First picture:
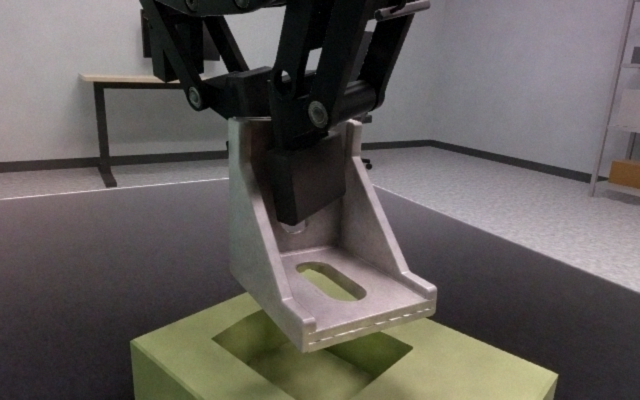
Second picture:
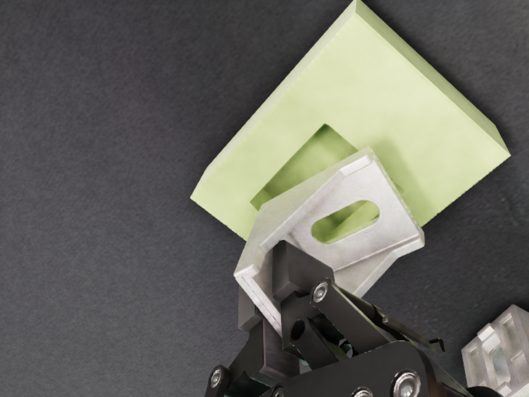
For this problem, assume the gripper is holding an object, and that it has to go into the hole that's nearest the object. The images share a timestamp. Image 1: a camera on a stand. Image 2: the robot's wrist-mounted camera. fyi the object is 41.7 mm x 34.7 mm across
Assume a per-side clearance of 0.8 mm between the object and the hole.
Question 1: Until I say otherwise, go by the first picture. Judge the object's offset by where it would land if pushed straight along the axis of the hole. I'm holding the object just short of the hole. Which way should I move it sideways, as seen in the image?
Left.
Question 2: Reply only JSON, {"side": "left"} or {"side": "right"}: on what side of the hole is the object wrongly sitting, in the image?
{"side": "right"}
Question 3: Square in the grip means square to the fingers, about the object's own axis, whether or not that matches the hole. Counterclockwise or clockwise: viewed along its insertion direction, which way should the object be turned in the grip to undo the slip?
It should be turned counterclockwise in the grip.
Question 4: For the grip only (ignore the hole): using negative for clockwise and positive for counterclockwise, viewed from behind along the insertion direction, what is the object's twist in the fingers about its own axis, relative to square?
-16.1°
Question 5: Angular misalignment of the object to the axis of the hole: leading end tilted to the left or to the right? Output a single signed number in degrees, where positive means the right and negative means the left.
-1.4
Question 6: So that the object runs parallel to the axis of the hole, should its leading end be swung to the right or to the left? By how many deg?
1.4° right
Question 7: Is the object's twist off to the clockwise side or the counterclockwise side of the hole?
clockwise
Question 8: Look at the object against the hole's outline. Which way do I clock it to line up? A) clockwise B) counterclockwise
B
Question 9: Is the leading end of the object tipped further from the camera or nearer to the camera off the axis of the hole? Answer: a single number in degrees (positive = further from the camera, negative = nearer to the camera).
-0.7
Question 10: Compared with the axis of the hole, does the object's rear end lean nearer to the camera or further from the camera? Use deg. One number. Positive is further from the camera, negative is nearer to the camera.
0.7
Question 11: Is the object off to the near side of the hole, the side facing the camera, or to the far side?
near
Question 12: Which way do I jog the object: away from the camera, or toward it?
away
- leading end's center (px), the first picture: [322, 299]
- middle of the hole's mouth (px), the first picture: [308, 341]
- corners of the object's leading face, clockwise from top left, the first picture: [274, 273], [300, 268], [382, 331], [352, 340]
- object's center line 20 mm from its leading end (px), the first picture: [328, 220]
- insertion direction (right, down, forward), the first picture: [-0.04, 0.96, 0.28]
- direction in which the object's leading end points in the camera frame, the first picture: [-0.06, 0.96, 0.26]
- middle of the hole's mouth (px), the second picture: [322, 198]
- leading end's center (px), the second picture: [340, 215]
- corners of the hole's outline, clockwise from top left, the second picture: [325, 122], [405, 190], [319, 264], [244, 205]
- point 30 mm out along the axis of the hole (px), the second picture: [315, 246]
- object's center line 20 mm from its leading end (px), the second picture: [336, 250]
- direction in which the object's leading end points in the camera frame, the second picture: [0.17, -0.47, 0.87]
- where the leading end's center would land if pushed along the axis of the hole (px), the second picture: [342, 191]
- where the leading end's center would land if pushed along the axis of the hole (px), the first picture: [320, 357]
